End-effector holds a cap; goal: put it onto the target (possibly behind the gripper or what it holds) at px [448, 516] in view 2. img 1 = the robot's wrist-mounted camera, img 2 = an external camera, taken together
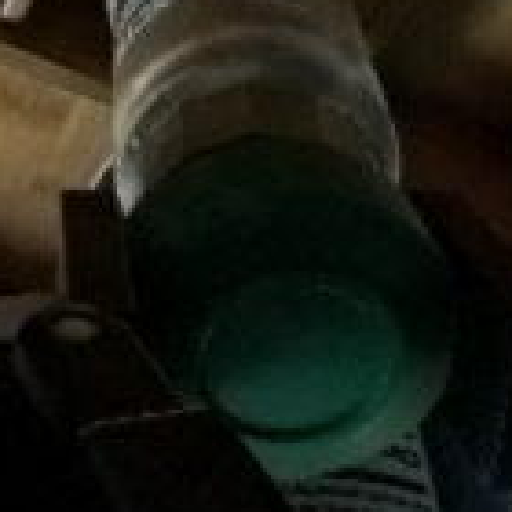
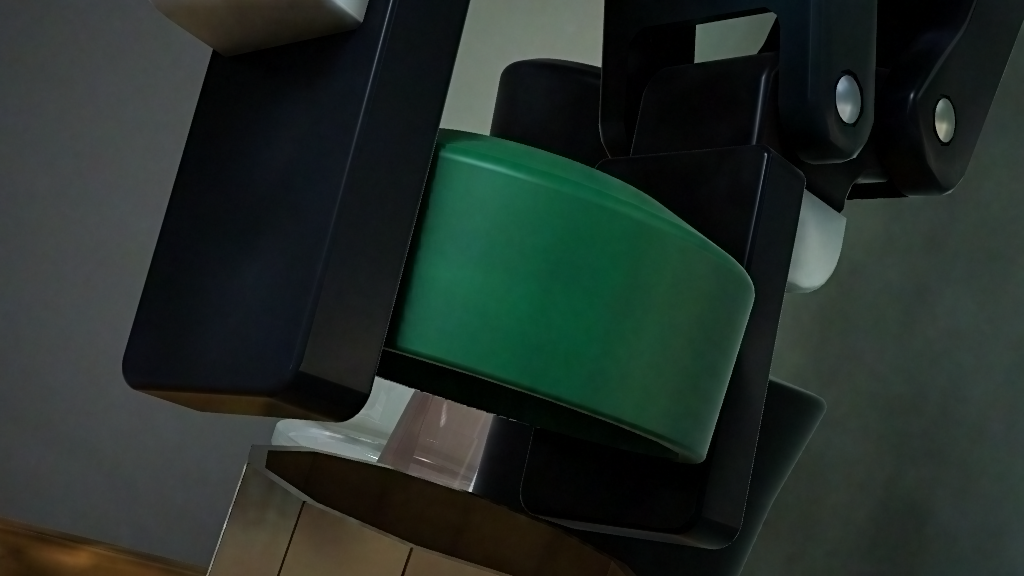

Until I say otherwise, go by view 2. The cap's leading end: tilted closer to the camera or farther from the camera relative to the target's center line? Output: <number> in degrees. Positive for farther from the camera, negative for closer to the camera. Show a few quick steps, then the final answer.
If it were straight, the cap would be seen about 86° from end-on
It's seen about 94° from end-on
Its back end leans 94 - 86 = 8° farther from the camera, so its leading end points closer to the camera
So: -8
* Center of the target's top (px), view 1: (261, 239)
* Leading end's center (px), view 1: (264, 277)
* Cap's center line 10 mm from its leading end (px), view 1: (278, 322)
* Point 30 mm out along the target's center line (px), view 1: (283, 400)
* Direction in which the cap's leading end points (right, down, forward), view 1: [0.03, -0.44, 0.90]
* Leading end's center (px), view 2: (467, 392)
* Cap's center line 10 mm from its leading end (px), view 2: (503, 279)
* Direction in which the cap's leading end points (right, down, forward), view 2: [-0.30, 0.94, -0.15]
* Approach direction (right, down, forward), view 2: [-0.33, 0.94, 0.00]
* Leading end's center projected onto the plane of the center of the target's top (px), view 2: (427, 507)
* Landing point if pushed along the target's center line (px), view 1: (257, 228)

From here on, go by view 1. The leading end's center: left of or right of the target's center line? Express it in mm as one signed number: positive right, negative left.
-0.3

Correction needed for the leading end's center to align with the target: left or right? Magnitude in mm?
0.3 mm right
